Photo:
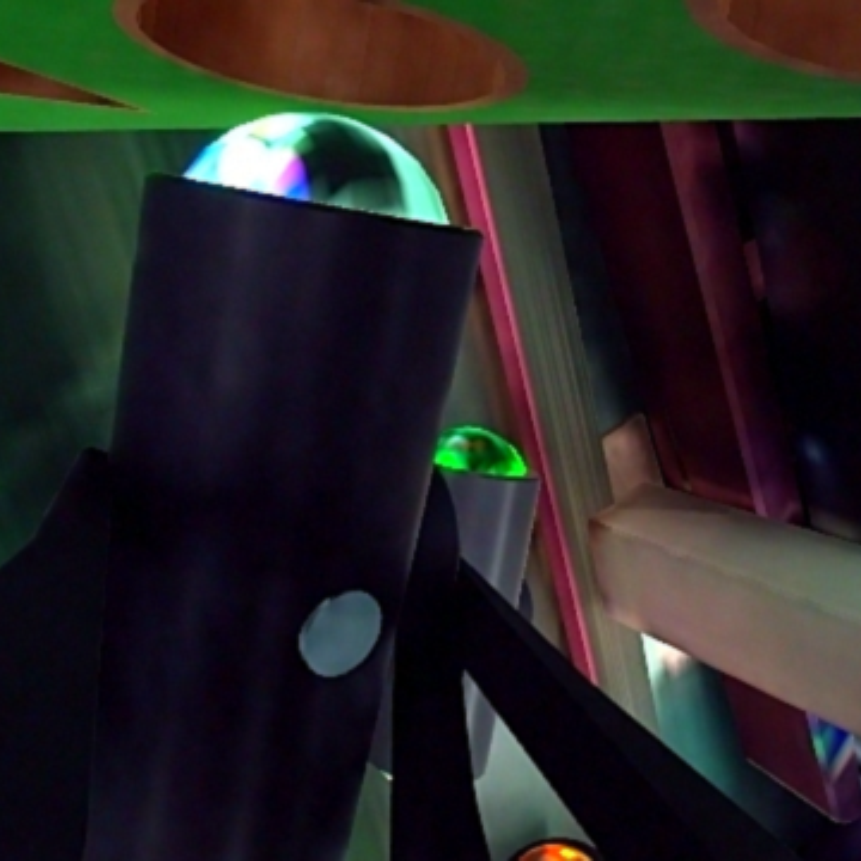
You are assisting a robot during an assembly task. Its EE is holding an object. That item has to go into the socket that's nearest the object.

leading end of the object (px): (331, 115)
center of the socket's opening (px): (320, 56)
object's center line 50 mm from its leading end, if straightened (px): (269, 501)
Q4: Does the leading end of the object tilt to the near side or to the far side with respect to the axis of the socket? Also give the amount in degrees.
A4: near side, 7 degrees
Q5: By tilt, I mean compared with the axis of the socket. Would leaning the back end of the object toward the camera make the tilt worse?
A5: No
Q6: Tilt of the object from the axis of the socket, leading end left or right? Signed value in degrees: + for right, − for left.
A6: 1
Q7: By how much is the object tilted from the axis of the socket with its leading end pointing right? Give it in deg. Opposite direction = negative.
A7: 1
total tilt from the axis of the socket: 7 degrees
